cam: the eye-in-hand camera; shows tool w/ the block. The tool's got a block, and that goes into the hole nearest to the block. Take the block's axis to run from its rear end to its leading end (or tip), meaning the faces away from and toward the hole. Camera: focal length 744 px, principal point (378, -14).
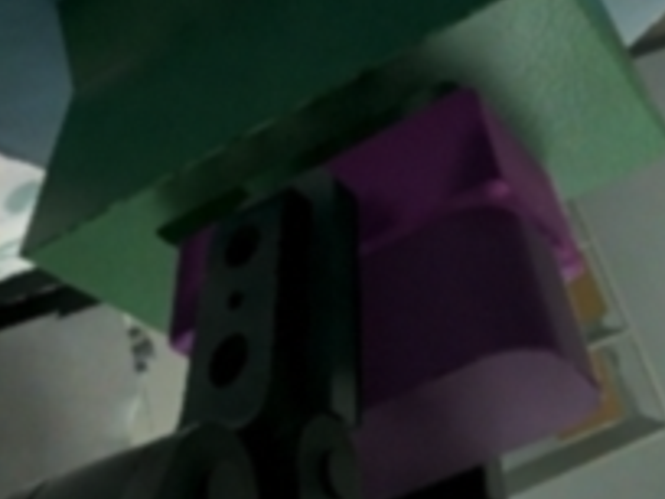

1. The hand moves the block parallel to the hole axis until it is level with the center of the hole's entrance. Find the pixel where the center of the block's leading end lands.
(364, 202)
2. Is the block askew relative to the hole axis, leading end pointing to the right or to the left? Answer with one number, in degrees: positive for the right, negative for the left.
-2
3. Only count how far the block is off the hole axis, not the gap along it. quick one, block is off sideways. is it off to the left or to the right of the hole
to the right
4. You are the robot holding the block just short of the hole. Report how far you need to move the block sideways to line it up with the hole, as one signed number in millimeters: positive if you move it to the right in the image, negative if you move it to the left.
-3 mm
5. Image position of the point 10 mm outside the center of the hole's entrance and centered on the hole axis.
(349, 253)
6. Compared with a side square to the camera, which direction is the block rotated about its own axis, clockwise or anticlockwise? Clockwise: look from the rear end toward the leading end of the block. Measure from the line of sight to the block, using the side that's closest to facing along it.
anticlockwise
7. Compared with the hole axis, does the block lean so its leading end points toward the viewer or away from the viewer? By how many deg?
away, 1 degree
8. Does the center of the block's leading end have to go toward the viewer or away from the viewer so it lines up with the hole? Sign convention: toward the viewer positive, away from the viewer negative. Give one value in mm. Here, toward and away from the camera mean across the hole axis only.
-1
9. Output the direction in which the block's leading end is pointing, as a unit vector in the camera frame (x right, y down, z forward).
[-0.11, -0.59, 0.80]
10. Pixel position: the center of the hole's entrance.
(346, 206)
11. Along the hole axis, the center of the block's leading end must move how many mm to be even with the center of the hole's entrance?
2 mm
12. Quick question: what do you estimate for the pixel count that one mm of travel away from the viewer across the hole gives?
3.3
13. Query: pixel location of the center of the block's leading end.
(365, 212)
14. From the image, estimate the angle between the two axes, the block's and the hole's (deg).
2 degrees
